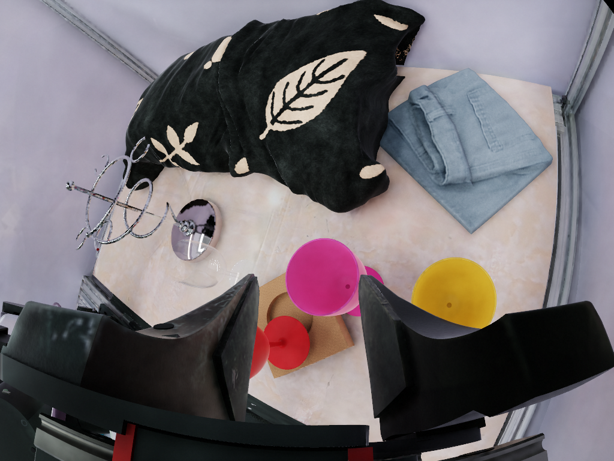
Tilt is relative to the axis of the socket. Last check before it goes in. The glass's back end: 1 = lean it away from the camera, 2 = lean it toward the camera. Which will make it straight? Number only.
2
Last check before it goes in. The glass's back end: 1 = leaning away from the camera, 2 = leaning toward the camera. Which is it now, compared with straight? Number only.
1
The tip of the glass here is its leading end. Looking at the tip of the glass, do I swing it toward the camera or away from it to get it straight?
Away
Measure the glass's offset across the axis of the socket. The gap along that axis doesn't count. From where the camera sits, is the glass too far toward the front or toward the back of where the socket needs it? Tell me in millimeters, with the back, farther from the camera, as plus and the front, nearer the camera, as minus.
-9.1 mm
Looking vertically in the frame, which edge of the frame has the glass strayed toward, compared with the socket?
The bottom edge
